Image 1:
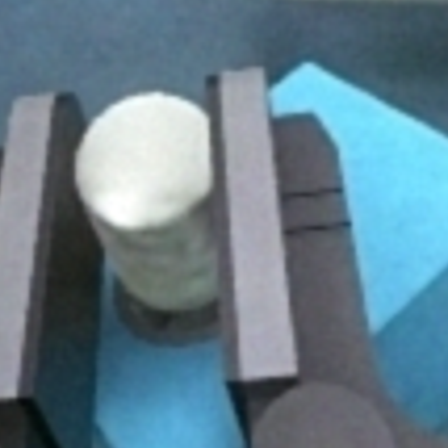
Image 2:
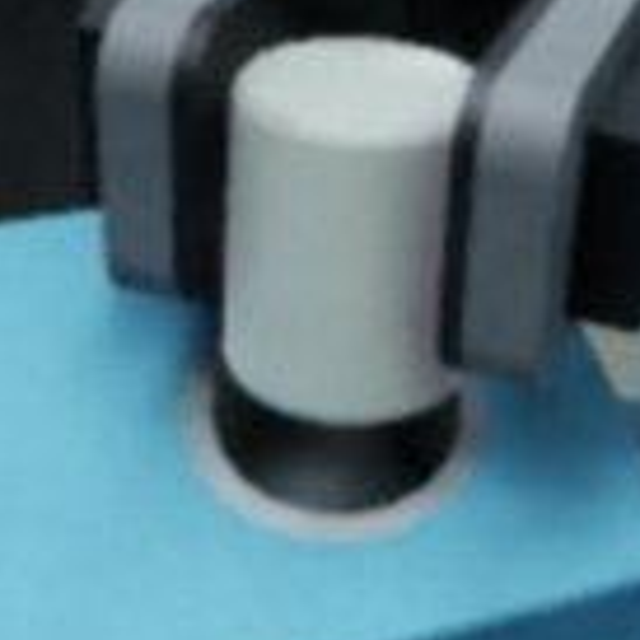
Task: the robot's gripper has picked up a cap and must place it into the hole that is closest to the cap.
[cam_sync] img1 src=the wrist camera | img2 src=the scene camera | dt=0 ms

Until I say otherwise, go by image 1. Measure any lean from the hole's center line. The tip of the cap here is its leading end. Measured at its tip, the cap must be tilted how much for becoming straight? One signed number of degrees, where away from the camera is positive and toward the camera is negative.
-19°

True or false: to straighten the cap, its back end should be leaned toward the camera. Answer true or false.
false

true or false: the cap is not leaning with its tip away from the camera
false
